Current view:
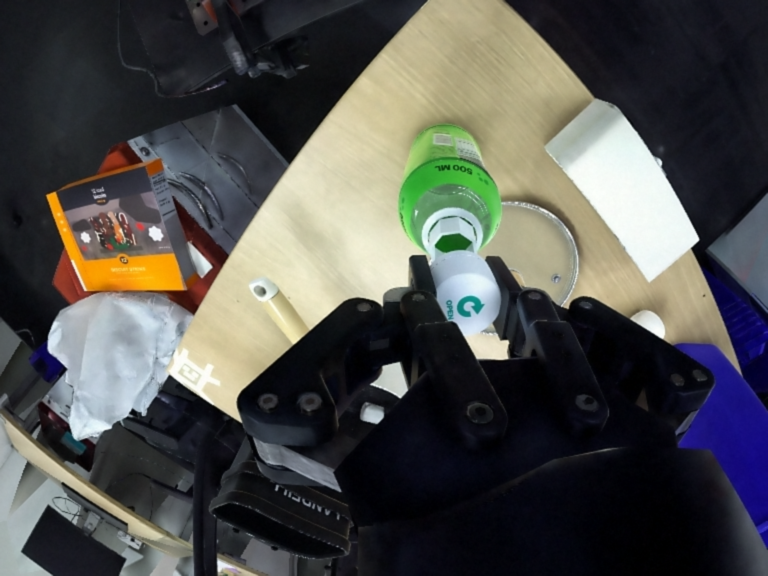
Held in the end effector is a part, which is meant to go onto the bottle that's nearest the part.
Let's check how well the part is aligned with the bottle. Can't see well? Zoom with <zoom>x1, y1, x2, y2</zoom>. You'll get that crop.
<zoom>400, 220, 530, 350</zoom>
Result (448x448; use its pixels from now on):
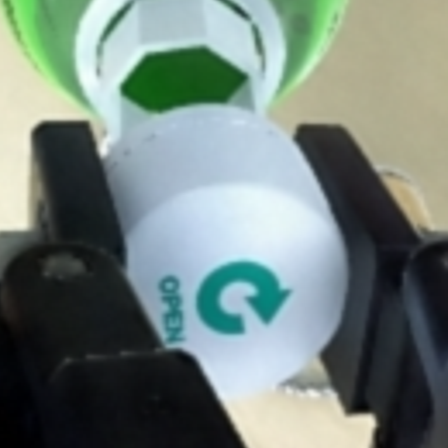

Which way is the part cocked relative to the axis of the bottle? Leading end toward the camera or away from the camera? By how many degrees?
Away, 2 degrees

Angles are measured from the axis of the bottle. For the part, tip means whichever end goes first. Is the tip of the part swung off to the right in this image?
No.

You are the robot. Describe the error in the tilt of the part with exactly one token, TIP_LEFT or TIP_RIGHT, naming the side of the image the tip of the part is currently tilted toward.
TIP_LEFT

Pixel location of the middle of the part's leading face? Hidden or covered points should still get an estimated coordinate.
[198, 210]

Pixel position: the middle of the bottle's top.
[185, 113]

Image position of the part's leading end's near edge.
[190, 103]

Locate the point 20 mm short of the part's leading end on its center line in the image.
[228, 296]

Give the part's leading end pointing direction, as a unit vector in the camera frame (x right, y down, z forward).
[0.00, -0.50, 0.86]

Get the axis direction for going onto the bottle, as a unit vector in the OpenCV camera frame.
[0.12, -0.54, 0.83]

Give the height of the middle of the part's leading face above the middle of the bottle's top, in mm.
25.5 mm

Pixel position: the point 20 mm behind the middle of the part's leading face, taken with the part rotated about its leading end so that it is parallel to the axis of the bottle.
[205, 303]

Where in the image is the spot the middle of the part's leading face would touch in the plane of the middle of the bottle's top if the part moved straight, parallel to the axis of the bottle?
[191, 115]

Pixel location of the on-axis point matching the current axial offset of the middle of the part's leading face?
[192, 207]

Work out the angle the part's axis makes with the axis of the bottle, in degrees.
8 degrees
